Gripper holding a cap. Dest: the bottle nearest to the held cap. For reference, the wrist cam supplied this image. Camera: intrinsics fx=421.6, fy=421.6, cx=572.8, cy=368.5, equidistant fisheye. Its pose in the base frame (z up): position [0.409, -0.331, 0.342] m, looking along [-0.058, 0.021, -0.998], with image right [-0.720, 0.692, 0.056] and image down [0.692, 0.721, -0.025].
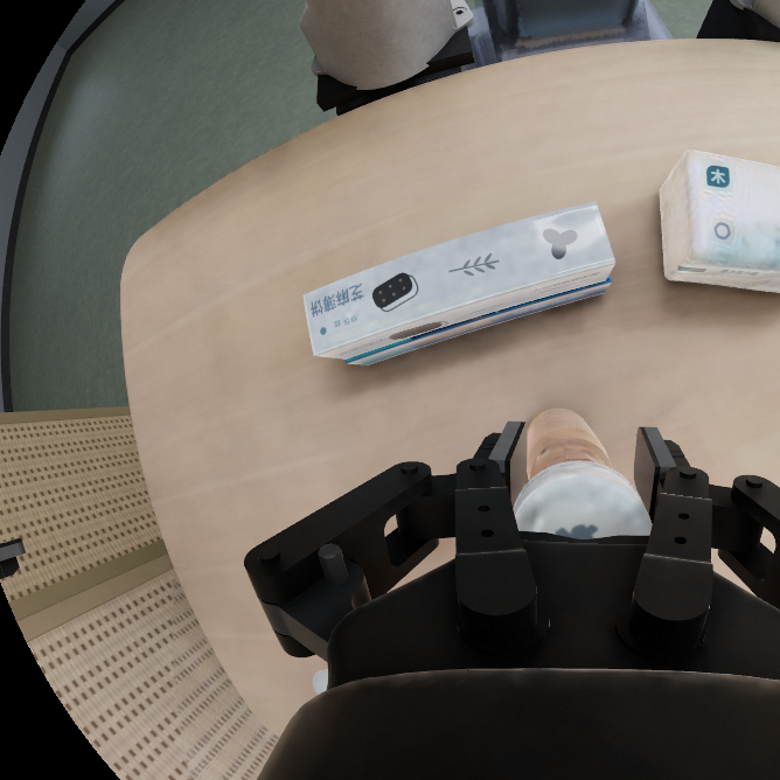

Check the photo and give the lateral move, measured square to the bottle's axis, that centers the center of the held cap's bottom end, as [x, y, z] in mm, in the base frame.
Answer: [3.0, 8.6, 0.0]
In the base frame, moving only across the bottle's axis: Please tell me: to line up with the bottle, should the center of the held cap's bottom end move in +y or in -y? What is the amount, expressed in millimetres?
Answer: +y, 8.6 mm
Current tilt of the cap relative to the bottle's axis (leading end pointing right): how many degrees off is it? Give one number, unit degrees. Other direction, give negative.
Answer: 3
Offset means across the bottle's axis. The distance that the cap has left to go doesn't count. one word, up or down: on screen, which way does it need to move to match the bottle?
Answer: down
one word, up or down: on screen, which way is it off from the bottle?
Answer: up
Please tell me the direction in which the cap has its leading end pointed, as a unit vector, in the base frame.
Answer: [-0.01, 0.05, -1.00]
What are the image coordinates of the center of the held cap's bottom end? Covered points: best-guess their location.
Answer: [578, 525]
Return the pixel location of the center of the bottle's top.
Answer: [577, 494]
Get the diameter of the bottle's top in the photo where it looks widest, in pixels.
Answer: 76 px
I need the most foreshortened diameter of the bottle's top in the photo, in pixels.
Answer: 72 px
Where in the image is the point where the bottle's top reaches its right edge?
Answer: [615, 493]
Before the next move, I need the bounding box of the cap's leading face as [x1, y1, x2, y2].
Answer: [511, 460, 645, 585]
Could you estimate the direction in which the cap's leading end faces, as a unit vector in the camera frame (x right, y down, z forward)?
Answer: [-0.01, 0.05, 1.00]
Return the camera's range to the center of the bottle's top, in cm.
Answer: 19.4 cm
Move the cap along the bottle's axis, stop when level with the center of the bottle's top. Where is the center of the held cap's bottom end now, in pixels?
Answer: [568, 477]
